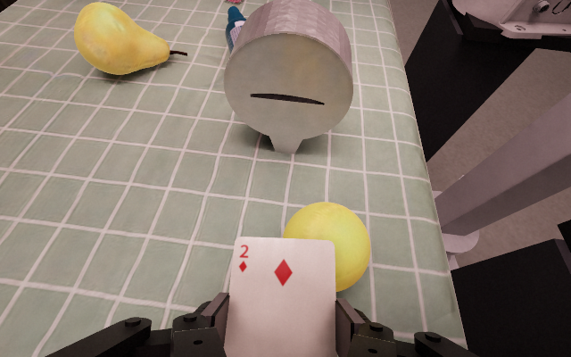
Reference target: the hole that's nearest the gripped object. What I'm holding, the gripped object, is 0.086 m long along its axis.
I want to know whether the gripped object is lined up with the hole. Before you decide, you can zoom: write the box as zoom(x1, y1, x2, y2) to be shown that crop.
zoom(70, 10, 410, 350)
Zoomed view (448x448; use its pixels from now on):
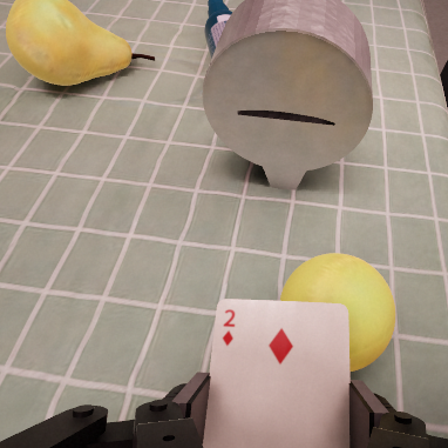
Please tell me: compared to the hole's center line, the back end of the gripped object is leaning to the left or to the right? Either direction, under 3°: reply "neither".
right
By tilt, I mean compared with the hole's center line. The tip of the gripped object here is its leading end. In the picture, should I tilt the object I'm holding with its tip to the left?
No
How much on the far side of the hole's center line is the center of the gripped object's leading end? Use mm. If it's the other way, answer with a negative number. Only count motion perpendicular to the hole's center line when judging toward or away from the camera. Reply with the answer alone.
+1
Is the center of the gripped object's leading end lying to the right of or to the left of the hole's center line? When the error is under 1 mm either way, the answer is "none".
right
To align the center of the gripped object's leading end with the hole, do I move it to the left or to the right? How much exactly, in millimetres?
left, 11 mm
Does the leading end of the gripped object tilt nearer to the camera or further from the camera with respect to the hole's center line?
nearer
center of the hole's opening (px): (286, 116)
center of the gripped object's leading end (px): (282, 301)
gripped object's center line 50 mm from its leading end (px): (277, 436)
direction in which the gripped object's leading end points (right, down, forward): [0.04, -0.94, 0.34]
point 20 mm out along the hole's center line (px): (282, 139)
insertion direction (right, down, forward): [0.11, -0.85, 0.52]
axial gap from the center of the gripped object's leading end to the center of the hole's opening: 114 mm
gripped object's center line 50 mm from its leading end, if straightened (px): (266, 440)
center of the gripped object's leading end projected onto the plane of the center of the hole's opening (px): (303, 120)
